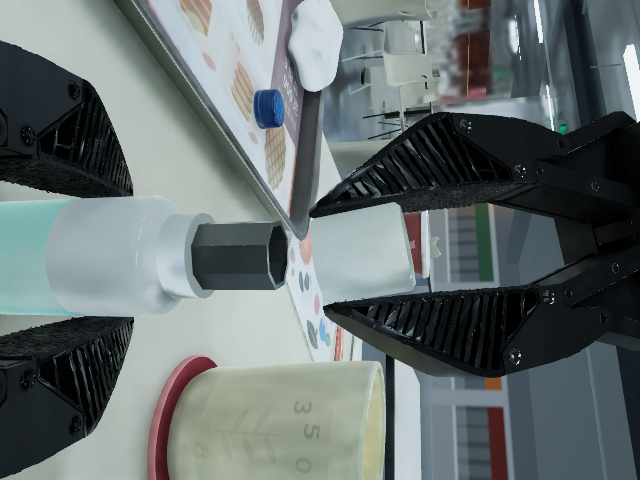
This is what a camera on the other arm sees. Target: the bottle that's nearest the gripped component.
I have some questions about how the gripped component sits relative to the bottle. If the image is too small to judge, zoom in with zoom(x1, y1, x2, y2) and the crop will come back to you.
zoom(250, 180, 450, 380)
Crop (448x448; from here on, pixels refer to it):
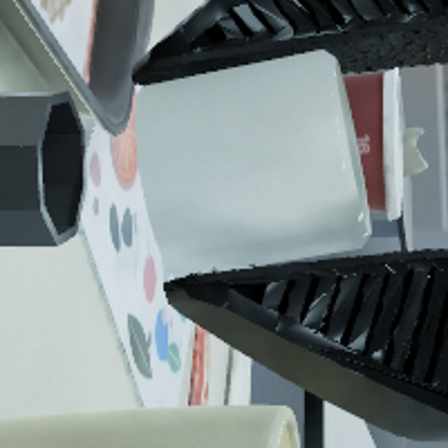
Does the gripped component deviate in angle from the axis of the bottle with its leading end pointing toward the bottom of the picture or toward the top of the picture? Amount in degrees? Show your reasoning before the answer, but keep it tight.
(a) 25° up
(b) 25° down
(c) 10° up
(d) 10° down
Leading end at (163, 182)
20 mm back along its center line: (306, 155)
If it were straight, that would be at (308, 180)
The difference has a component of 25.4 px toward the top of the picture
At about 7.44 px/mm, that's 25.4 / 7.44 = 3.4 mm
Its back end leans asin(3.4 / 20) = 10° that way, so its leading end points toward the bottom of the picture
So: d
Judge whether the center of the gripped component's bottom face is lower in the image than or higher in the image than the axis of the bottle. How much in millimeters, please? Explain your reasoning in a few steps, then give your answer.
Leading end at (163, 182), bottle at (63, 167)
Gap along the axis ≈ 12.5 mm
Pushed straight on, it lands at (77, 182)
Its miss has a component of 15.1 px toward the bottom of the picture
Scale that way ≈ 7.24 px/mm
Offset = 15.1 / 7.24 = 2.1 mm
So: 2.1 mm lower
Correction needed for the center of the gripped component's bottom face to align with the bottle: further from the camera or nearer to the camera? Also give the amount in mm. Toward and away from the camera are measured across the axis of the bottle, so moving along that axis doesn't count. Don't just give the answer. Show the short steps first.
Leading end at (163, 182), bottle at (63, 167)
Gap along the axis ≈ 12.5 mm
Pushed straight on, it lands at (77, 182)
Its miss has a component of 13.5 px further from the camera
Scale that way ≈ 2.26 px/mm
Offset = 13.5 / 2.26 = 6.0 mm
So: 6.0 mm nearer
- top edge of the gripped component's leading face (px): (146, 85)
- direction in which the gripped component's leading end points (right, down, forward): [-0.96, 0.19, 0.21]
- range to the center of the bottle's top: 16.6 cm
